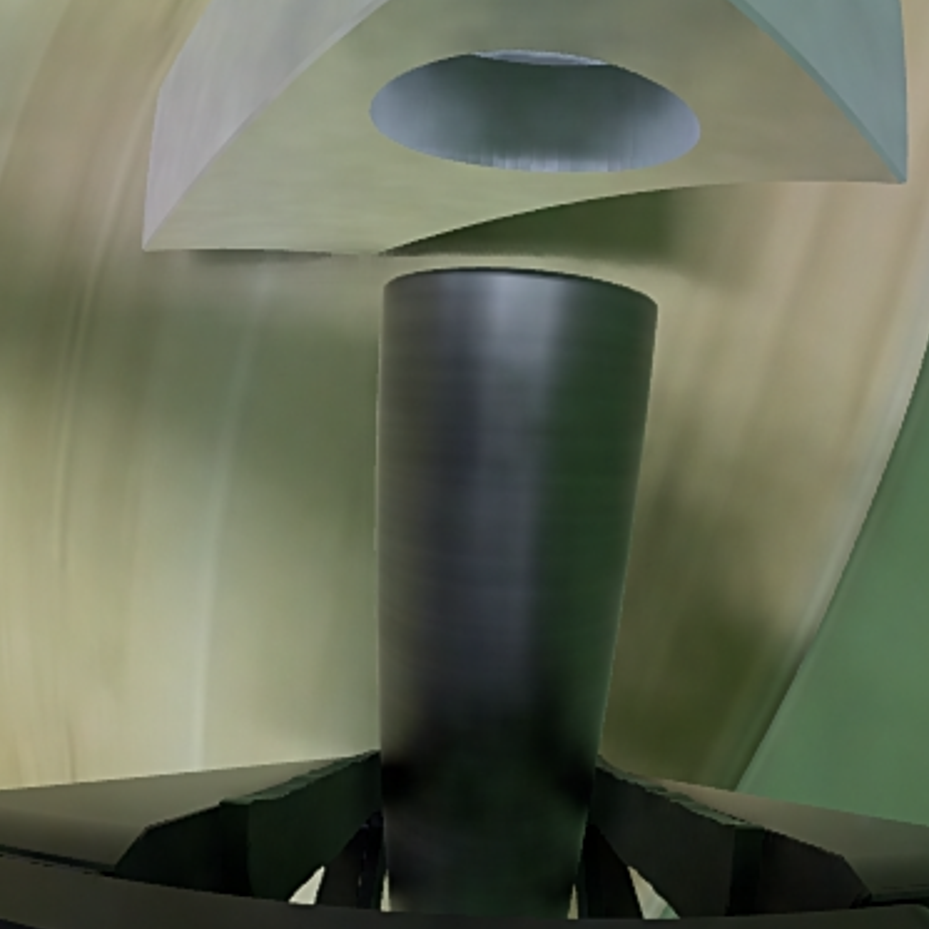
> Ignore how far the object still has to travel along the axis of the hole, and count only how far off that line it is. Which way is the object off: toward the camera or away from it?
Away from the camera, 11.3 mm.
